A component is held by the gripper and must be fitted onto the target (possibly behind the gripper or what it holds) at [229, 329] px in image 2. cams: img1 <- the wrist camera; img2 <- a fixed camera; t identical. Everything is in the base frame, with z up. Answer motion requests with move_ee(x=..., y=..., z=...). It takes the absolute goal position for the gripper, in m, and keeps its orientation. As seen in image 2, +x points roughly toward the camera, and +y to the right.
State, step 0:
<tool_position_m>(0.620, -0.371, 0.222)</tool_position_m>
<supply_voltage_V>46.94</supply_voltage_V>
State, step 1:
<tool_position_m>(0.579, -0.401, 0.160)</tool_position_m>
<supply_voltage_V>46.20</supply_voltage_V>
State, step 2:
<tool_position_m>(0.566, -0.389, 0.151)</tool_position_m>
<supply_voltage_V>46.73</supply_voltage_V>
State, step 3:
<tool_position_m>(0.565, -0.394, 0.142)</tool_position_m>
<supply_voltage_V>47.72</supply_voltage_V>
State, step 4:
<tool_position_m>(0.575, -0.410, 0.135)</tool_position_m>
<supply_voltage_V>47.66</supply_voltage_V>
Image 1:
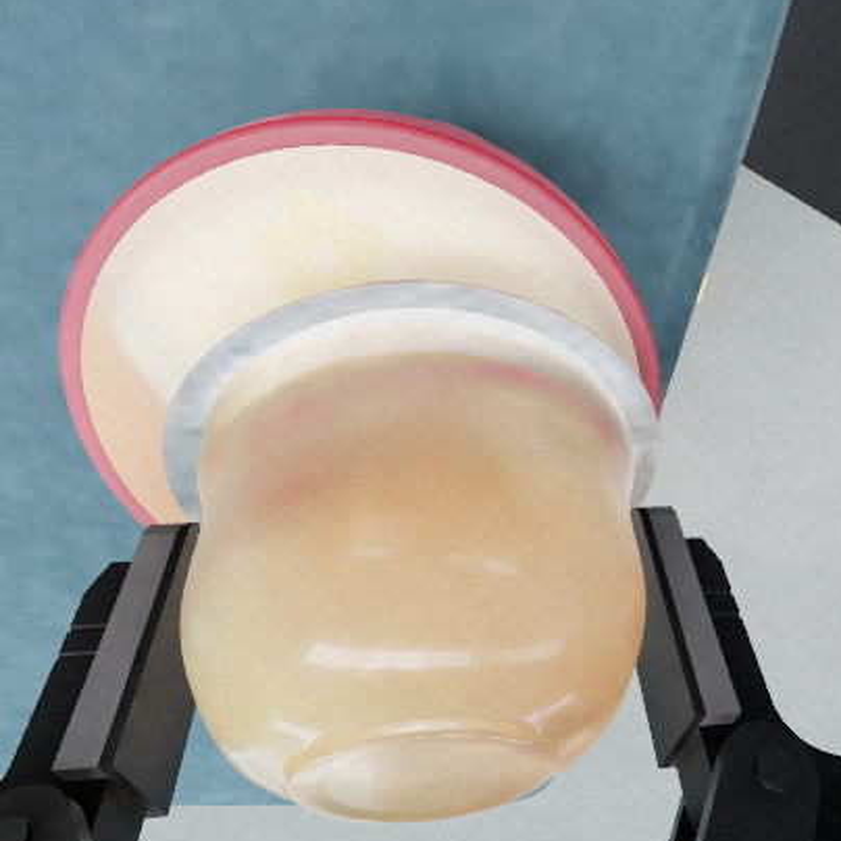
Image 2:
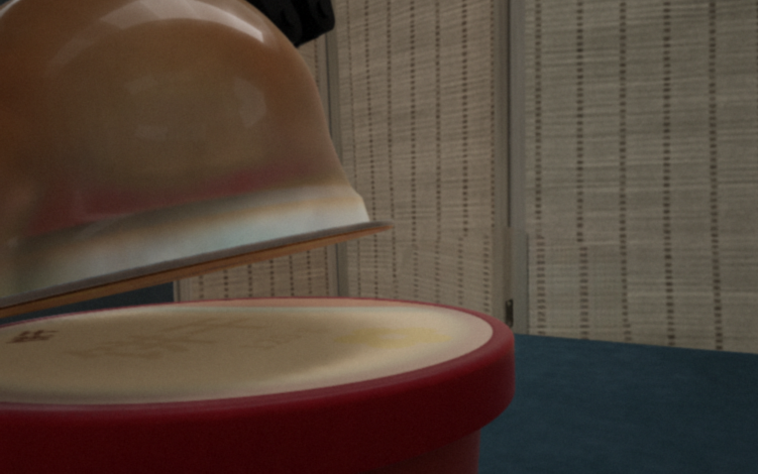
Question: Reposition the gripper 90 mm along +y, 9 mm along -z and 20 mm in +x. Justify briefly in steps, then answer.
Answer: Now at (0.575, -0.410, 0.135)
Move by (0.020, 0.090, -0.009)
x: 0.575 + 0.020 = 0.595
y: -0.410 + 0.090 = -0.320
z: 0.135 - 0.009 = 0.126
So: move_ee(x=0.595, y=-0.320, z=0.126)
